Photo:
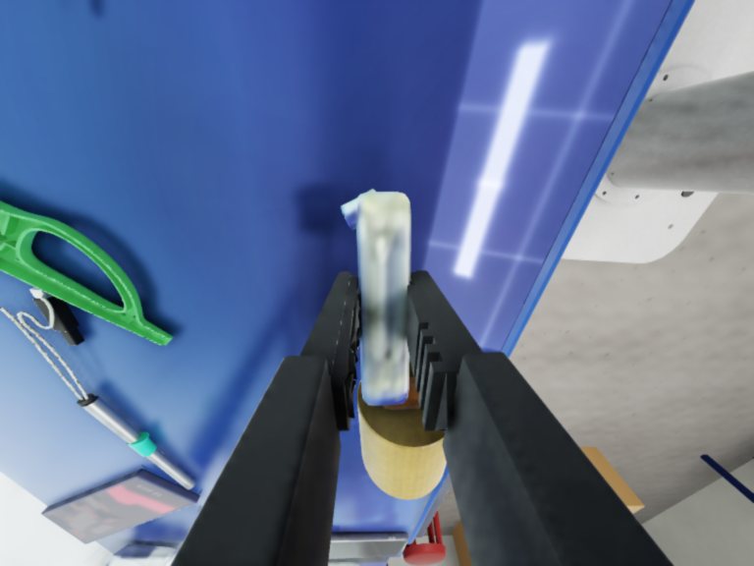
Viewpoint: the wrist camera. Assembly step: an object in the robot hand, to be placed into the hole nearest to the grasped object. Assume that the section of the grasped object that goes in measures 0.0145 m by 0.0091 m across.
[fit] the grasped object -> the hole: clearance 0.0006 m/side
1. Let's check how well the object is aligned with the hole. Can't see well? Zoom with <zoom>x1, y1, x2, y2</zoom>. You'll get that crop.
<zoom>260, 200, 530, 470</zoom>
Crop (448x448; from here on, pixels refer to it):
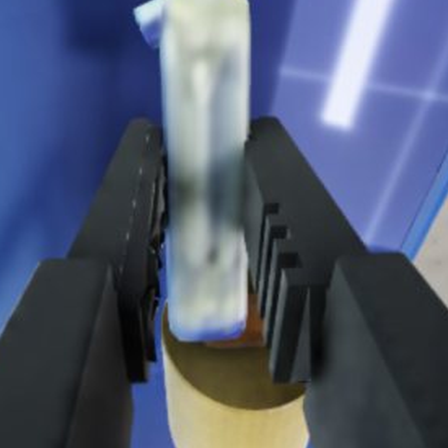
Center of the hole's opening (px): [243, 318]
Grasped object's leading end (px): [207, 329]
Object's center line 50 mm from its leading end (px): [202, 61]
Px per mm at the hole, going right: 5.1
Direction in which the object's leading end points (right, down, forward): [0.02, 0.99, 0.16]
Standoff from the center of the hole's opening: 1.1 mm
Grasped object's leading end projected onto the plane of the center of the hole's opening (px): [207, 333]
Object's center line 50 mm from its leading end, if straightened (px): [208, 75]

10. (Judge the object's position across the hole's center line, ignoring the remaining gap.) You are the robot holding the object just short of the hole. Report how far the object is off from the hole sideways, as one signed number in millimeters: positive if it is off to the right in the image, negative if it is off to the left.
-7.0 mm

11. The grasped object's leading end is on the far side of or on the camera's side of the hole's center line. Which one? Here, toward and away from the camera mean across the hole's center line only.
Camera's side

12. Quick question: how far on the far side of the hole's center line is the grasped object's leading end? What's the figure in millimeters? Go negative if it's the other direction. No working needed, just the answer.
-3.9

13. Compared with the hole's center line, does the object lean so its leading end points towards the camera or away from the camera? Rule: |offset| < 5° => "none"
Towards

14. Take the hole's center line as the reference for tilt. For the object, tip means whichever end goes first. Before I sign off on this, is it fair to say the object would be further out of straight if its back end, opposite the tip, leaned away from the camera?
Yes

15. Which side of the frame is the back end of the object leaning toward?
Left
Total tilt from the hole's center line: 18°
